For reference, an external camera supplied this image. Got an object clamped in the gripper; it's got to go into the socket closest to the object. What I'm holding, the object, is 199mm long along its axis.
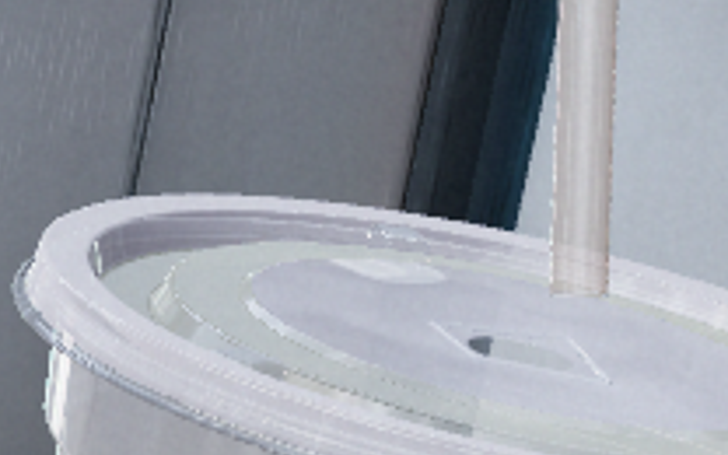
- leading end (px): x=578, y=296
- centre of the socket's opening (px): x=535, y=349
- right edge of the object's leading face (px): x=608, y=297
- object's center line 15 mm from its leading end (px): x=583, y=145
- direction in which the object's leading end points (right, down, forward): [-0.04, 0.99, 0.10]
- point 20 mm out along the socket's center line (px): x=575, y=159
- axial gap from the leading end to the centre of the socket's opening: 8 mm
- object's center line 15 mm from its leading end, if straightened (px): x=608, y=151
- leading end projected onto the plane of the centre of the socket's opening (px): x=563, y=368
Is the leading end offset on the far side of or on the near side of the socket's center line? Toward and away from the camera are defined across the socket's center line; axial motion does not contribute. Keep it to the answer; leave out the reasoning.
near side
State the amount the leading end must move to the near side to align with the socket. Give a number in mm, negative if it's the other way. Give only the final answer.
-6
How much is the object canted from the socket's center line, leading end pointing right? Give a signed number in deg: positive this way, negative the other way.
10
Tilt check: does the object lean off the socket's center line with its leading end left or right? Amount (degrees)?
10 degrees right
